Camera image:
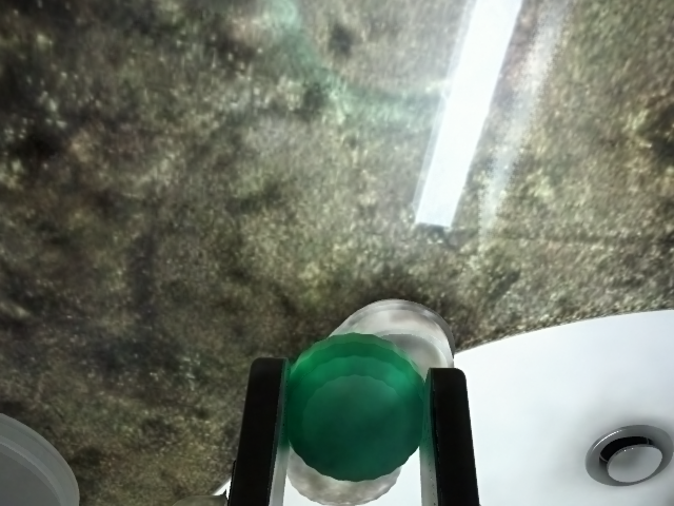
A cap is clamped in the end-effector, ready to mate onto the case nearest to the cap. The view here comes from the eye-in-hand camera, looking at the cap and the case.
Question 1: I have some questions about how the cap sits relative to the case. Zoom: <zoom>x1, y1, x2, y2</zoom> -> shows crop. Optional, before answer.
<zoom>130, 186, 450, 506</zoom>
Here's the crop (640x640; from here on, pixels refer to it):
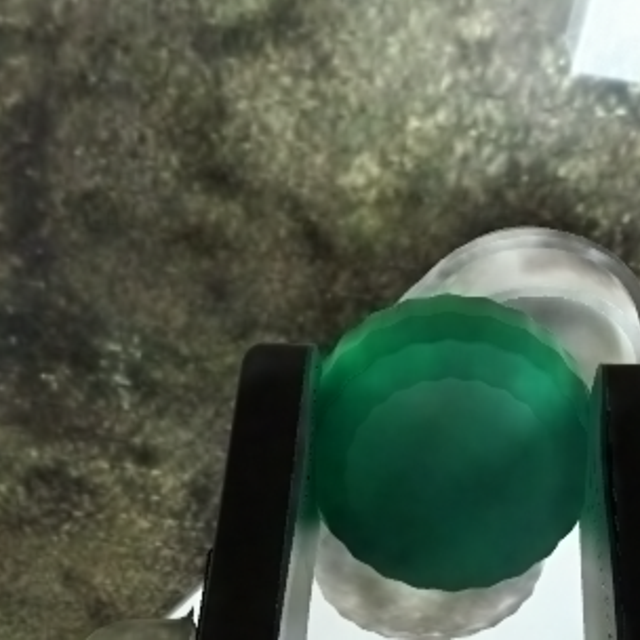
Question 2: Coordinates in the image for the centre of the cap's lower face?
(449, 427)
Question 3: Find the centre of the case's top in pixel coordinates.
(533, 379)
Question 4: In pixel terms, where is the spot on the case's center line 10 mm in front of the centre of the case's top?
(543, 442)
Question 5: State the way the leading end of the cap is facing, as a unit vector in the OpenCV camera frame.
[0.01, -0.24, 0.97]
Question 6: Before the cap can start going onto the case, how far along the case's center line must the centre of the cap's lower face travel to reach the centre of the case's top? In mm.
7 mm
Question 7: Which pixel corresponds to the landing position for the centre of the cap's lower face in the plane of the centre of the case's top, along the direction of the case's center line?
(446, 381)
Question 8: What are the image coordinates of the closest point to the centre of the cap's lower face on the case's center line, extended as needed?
(540, 425)
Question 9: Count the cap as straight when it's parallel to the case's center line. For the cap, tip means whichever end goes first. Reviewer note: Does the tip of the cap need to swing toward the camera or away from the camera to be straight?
The tip needs to swing 16° toward the camera.
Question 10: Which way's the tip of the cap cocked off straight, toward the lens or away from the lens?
Away
